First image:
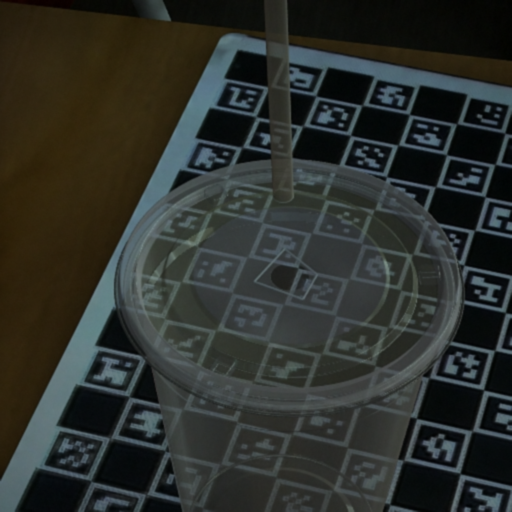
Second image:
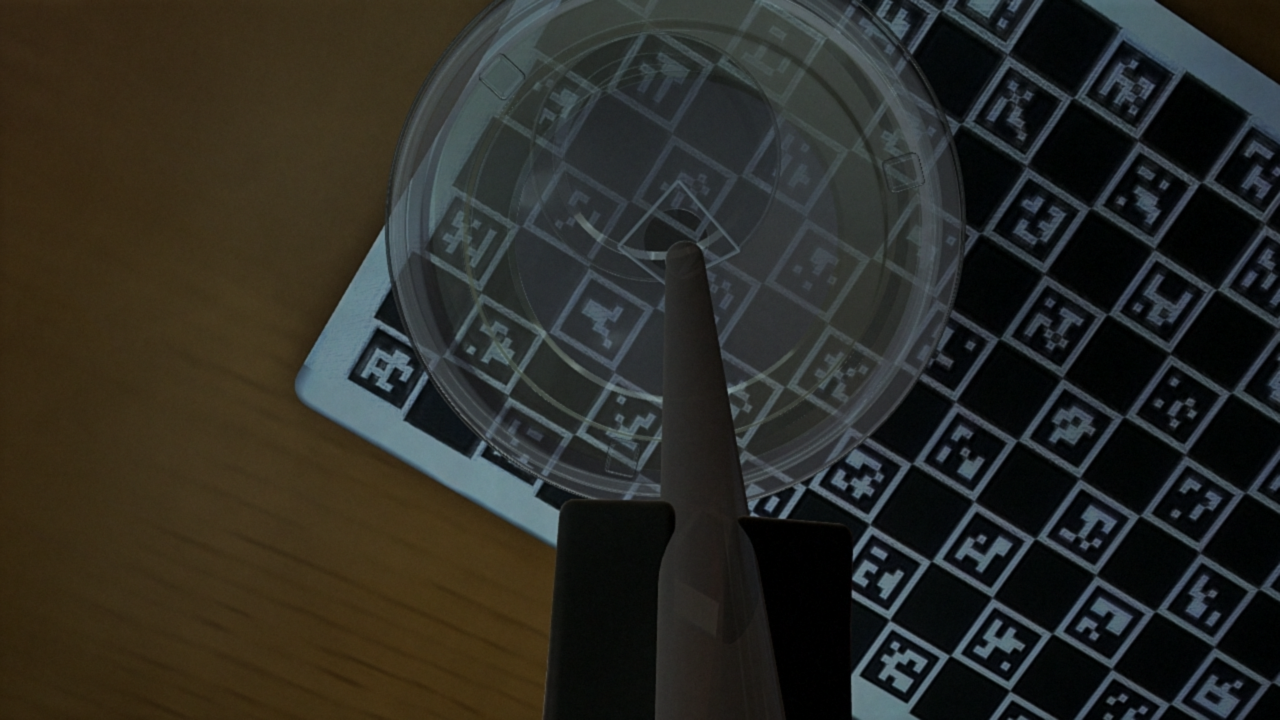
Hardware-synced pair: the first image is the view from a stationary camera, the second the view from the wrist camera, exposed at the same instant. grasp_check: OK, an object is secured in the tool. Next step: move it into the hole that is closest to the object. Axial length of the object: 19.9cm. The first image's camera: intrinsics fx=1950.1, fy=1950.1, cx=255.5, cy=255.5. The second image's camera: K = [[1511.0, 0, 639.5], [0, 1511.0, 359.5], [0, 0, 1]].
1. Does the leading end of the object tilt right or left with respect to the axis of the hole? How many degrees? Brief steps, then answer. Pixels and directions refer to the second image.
Leading end at (684, 260)
50 mm back along its center line: (688, 311)
If it were straight, that would be at (693, 341)
The difference has a component of 5.1 px left
At about 8.3 px/mm, that's 5.1 / 8.3 = 0.6 mm
Its rear end leans asin(0.6 / 50) = 1° that way, so its leading end points right
Answer: right, 1°

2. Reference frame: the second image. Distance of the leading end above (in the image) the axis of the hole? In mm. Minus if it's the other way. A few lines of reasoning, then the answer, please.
Leading end at (684, 260), hole at (682, 235)
Gap along the axis ≈ 31.6 mm
Pushed straight in, it lands at (681, 224)
Its miss has a component of 11.1 px up in the image
Scale that way ≈ 5.71 px/mm
Offset = 11.1 / 5.71 = 1.9 mm
Answer: +1.9

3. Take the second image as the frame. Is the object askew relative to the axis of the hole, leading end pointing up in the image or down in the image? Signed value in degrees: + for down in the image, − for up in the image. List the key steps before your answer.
Leading end at (684, 260)
50 mm back along its center line: (688, 311)
If it were straight, that would be at (693, 341)
The difference has a component of 28.9 px up in the image
At about 8.06 px/mm, that's 28.9 / 8.06 = 3.6 mm
Its rear end leans asin(3.6 / 50) = 4° that way, so its leading end points down in the image
Answer: +4
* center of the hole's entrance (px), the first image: (285, 273)
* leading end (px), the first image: (283, 195)
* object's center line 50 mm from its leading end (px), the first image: (277, 60)
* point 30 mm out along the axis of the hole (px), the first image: (289, 198)
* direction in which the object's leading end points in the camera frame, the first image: [0.04, 0.68, 0.73]
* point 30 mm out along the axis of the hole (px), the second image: (686, 270)
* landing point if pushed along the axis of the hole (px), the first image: (279, 274)

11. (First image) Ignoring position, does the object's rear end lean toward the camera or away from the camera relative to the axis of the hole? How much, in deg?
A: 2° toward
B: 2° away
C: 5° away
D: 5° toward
A
